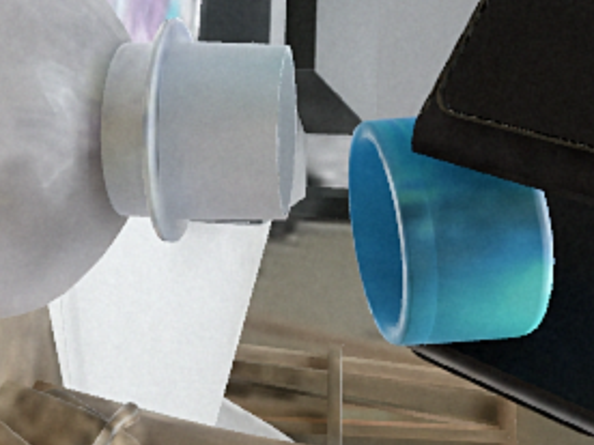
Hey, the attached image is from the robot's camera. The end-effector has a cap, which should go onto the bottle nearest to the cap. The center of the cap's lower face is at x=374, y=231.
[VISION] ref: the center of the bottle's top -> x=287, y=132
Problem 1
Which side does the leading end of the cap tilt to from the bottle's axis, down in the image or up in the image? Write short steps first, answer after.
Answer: Leading end at x=374, y=231
10 mm back along its center line: x=451, y=225
If it were straight, that would be at x=455, y=236
The difference has a component of 10.1 px up in the image
At about 7.39 px/mm, that's 10.1 / 7.39 = 1.4 mm
Its back end leans asin(1.4 / 10) = 8° that way, so its leading end points down in the image
Answer: Down
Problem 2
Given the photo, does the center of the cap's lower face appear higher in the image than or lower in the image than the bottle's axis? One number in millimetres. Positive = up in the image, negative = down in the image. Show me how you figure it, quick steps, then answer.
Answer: Leading end at x=374, y=231, bottle at x=287, y=132
Gap along the axis ≈ 11.6 mm
Pushed straight on, it lands at x=287, y=225
Its miss has a component of 92.7 px down in the image
Scale that way ≈ 6.97 px/mm
Offset = 92.7 / 6.97 = 13.3 mm
Answer: -13.3
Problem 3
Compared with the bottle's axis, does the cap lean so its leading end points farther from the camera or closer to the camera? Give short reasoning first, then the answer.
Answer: If it were straight, the cap would be seen about 89° from end-on
It's seen about 102° from end-on
Its back end leans 102 - 89 = 13° farther from the camera, so its leading end points closer to the camera
Answer: Closer
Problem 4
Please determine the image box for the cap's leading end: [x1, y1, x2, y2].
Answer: [347, 121, 408, 345]
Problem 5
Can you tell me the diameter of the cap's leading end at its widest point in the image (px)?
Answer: 227 px
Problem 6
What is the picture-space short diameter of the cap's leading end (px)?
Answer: 52 px
